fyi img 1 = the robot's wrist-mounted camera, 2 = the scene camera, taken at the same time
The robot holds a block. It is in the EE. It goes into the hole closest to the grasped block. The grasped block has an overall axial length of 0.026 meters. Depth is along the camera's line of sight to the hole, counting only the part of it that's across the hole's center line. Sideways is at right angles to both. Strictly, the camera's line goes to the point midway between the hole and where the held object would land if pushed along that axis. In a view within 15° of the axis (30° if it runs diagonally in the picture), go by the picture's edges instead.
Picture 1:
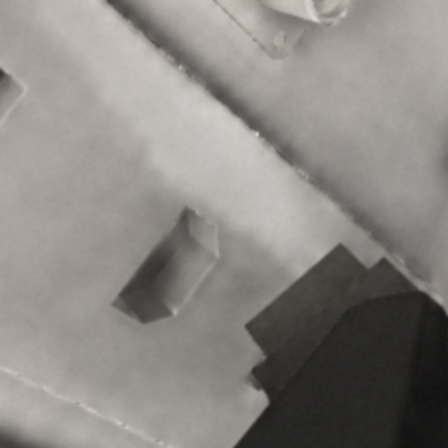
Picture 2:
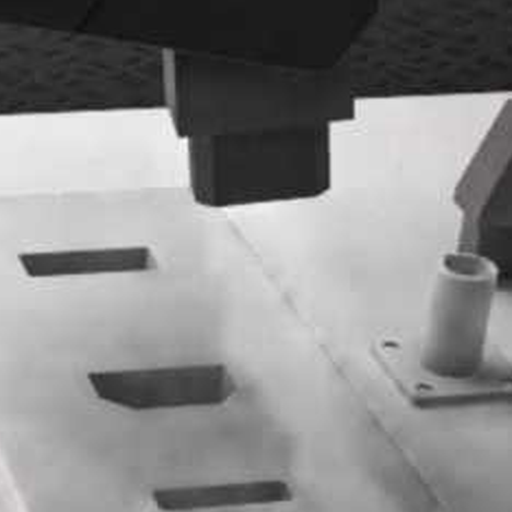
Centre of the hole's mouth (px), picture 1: (172, 271)
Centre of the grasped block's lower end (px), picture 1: (308, 302)
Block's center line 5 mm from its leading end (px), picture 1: (324, 321)
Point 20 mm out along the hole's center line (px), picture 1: (230, 325)
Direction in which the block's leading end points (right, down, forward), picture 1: [-0.43, -0.47, 0.77]
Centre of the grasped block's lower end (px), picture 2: (260, 189)
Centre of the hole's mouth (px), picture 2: (166, 386)
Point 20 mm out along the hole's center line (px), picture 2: (180, 245)
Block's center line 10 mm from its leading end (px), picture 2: (258, 112)
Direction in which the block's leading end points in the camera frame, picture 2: [0.10, 0.85, 0.51]
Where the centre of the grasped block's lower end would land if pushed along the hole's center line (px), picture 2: (237, 388)
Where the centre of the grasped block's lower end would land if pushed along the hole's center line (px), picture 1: (216, 231)

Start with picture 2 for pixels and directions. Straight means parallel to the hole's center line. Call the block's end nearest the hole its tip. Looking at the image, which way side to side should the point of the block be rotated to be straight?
Left

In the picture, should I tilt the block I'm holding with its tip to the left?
Yes

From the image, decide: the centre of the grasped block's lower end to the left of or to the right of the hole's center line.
Right

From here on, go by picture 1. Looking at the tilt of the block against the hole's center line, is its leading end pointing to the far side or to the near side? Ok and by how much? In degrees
1.5° to the far side
